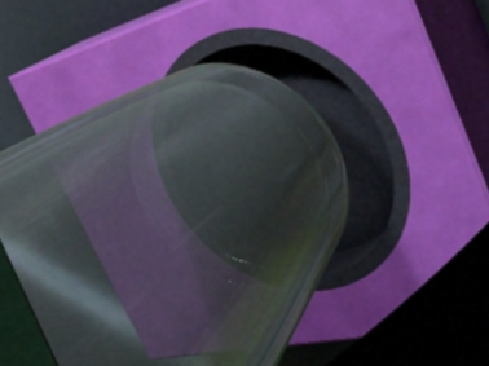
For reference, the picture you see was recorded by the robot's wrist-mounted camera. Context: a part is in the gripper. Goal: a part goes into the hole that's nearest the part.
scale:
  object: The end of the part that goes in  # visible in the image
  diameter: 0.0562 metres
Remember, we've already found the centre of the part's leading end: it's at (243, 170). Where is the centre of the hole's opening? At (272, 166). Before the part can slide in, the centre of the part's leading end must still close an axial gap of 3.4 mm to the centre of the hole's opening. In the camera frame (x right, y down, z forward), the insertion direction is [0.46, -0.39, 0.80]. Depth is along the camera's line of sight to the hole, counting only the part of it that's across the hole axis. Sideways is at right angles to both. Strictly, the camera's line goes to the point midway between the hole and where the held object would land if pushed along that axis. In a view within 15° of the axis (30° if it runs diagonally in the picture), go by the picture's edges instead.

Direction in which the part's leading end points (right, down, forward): [0.43, -0.39, 0.81]
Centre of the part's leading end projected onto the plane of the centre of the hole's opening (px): (250, 163)

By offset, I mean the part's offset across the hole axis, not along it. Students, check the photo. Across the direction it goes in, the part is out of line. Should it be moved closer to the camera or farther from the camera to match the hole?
Closer

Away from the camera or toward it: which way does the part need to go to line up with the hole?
toward
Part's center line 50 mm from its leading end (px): (120, 287)
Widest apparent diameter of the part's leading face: 228 px
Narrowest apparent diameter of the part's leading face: 179 px

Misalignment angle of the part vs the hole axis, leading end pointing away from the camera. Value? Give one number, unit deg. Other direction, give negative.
1

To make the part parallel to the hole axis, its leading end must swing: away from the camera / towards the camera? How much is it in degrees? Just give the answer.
Towards, 1°
